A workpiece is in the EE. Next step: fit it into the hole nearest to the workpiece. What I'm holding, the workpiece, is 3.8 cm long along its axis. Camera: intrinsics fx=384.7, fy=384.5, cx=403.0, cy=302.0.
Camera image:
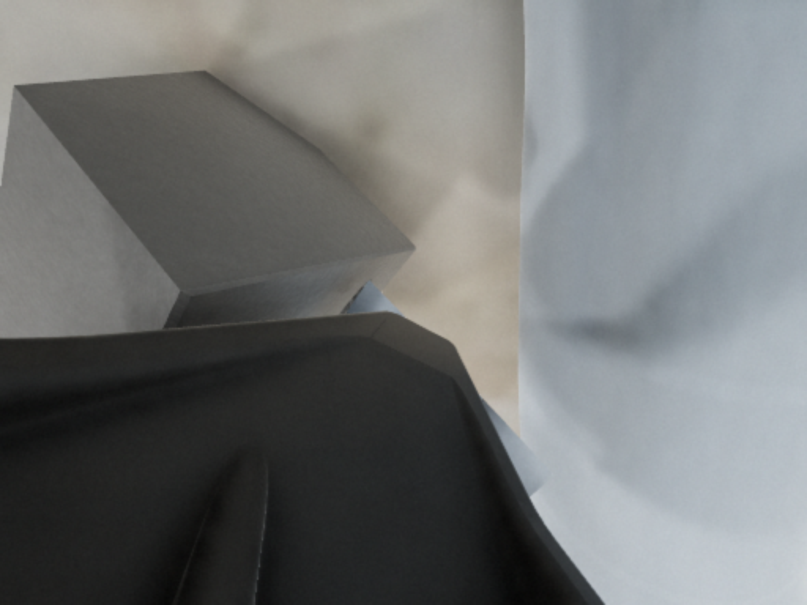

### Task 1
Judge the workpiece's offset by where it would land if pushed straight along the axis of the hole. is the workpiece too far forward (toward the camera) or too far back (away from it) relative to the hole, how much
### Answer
too far forward, 8 mm
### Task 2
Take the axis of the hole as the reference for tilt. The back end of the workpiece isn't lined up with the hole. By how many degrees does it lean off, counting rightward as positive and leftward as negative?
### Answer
-3°
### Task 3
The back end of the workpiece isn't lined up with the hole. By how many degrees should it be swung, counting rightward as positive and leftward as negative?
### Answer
+3°
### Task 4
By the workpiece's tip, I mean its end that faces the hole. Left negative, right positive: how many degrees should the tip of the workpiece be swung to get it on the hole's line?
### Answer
-3°
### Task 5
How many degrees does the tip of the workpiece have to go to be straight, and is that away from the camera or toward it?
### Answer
6°, toward the camera
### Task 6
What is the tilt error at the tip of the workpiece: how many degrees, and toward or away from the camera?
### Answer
6° away from the camera
